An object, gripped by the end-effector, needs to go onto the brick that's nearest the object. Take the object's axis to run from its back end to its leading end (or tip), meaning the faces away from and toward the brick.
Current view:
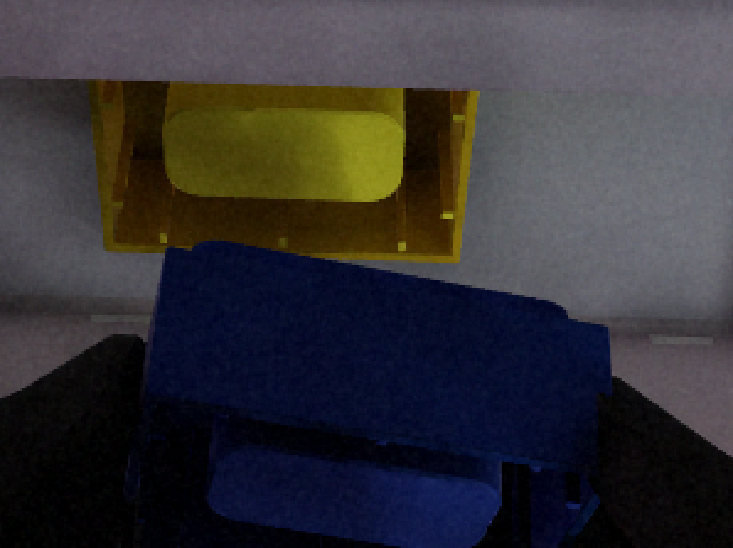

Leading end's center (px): (359, 343)
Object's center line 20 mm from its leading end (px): (352, 489)
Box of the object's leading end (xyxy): [158, 232, 577, 439]
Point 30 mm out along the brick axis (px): (271, 334)
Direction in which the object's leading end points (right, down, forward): [0.04, -0.80, 0.60]
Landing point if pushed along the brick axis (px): (362, 166)
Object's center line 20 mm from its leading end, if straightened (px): (357, 478)

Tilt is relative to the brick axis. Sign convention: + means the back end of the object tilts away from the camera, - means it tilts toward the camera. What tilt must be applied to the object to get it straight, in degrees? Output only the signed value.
-5

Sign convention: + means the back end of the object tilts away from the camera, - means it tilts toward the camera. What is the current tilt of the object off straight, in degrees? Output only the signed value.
+5

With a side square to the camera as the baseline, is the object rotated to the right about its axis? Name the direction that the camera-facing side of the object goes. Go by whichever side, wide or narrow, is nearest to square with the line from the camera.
Yes

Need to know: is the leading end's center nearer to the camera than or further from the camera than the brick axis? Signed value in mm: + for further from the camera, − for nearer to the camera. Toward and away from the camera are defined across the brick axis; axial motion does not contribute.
-0.6

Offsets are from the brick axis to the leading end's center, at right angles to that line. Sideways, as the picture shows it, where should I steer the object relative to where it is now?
Further left

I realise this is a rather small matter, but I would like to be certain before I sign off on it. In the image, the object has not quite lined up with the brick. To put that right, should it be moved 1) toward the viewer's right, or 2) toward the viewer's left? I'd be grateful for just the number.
2

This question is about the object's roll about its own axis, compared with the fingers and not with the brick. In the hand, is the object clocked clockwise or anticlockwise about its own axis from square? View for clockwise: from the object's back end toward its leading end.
Clockwise

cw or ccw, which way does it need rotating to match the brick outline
ccw

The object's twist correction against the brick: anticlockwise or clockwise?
The twist correction is anticlockwise.
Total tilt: 6 degrees
